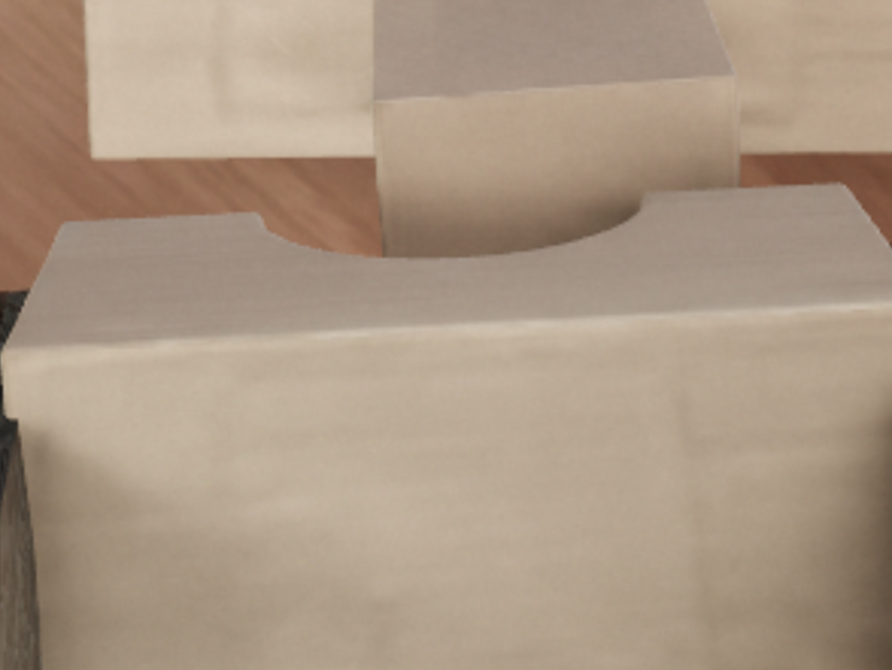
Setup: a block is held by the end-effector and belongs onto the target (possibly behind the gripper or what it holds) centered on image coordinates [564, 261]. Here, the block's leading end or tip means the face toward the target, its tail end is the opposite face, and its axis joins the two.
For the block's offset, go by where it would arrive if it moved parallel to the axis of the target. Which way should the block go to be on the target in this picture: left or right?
right
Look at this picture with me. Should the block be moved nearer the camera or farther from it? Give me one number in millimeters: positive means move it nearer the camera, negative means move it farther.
+6.0 mm
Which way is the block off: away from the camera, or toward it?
away
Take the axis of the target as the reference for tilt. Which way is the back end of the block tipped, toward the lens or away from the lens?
Toward the lens
